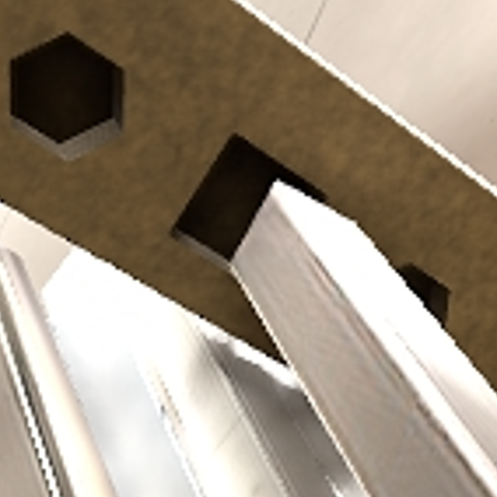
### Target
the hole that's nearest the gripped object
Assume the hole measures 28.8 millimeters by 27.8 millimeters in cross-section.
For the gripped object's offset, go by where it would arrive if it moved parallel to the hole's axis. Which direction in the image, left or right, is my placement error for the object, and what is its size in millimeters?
Right, 8 mm
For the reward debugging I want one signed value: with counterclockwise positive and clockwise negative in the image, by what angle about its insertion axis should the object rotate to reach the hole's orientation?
-5°
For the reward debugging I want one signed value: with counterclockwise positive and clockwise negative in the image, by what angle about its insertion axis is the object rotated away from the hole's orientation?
5°
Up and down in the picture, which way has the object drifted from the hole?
Down
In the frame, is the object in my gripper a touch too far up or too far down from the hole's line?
down
